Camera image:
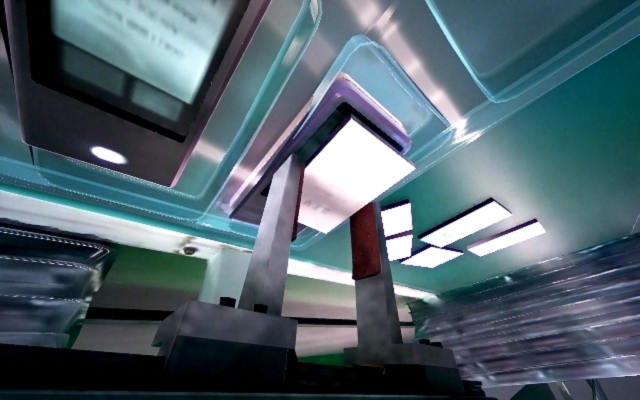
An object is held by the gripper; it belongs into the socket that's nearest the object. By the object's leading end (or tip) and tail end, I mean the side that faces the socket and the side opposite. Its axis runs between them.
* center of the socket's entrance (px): (327, 172)
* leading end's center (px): (334, 184)
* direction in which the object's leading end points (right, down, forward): [-0.03, -0.74, 0.67]
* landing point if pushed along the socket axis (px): (332, 174)
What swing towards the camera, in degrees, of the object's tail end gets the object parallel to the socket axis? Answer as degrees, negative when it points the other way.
-6.1
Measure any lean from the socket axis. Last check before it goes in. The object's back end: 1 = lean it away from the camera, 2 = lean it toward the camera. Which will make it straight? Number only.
1
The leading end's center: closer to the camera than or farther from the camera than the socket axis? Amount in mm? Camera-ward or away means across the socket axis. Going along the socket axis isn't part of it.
3 mm farther
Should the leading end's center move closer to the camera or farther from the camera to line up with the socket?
closer
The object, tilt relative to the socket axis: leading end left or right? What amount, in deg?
4.6° right
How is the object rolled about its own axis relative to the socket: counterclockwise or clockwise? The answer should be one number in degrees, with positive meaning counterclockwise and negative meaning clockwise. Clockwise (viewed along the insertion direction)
1.7
